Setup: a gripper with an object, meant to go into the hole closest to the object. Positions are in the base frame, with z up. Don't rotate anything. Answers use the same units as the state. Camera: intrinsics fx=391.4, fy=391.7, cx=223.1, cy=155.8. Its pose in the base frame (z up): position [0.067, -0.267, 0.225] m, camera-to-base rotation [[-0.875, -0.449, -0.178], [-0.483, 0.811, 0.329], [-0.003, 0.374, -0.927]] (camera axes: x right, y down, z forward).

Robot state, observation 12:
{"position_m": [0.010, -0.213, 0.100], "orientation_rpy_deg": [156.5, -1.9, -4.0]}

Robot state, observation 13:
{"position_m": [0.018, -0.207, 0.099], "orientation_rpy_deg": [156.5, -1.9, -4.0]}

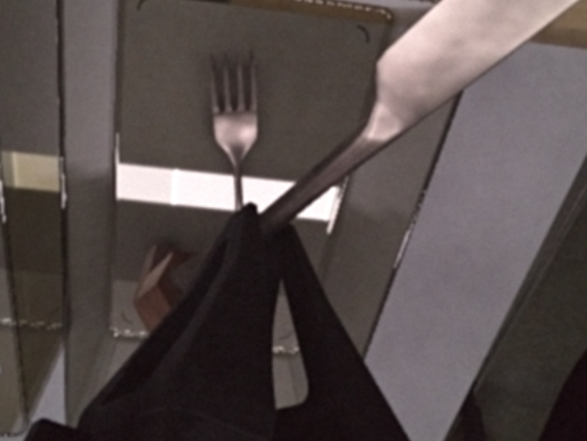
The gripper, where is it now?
[0.018, -0.207, 0.099]
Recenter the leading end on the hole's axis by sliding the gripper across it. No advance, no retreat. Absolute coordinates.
[0.014, -0.209, 0.097]
